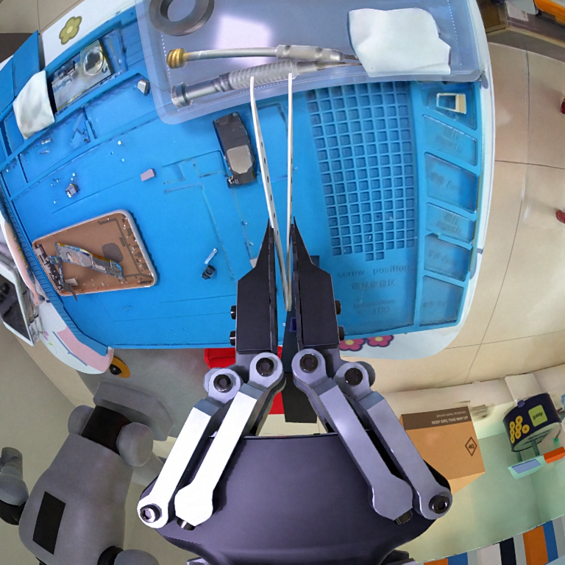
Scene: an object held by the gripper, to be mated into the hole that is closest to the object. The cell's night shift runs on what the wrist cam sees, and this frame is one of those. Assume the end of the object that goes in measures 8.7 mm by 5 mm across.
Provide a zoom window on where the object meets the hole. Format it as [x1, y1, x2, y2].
[240, 270, 340, 370]
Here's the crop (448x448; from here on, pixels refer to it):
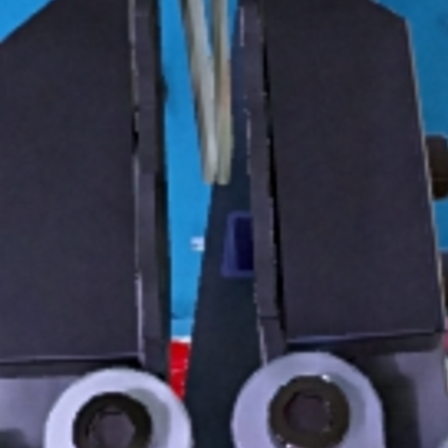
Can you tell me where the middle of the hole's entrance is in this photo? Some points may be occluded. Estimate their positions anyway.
(253, 244)
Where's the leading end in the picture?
(217, 164)
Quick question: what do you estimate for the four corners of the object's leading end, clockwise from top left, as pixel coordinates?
(207, 144), (232, 144), (228, 184), (202, 184)
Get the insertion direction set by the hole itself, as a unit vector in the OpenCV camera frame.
[0.07, 0.82, 0.57]
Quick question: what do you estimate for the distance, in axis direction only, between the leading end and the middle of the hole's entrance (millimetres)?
12 mm
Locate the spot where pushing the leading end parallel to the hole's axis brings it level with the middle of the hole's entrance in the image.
(223, 237)
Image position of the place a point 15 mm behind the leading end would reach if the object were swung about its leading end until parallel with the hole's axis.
(210, 58)
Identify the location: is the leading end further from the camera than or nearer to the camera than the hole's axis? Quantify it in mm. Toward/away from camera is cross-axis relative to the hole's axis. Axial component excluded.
Further, 2 mm
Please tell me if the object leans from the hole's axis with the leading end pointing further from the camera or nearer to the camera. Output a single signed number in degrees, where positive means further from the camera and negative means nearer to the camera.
-1
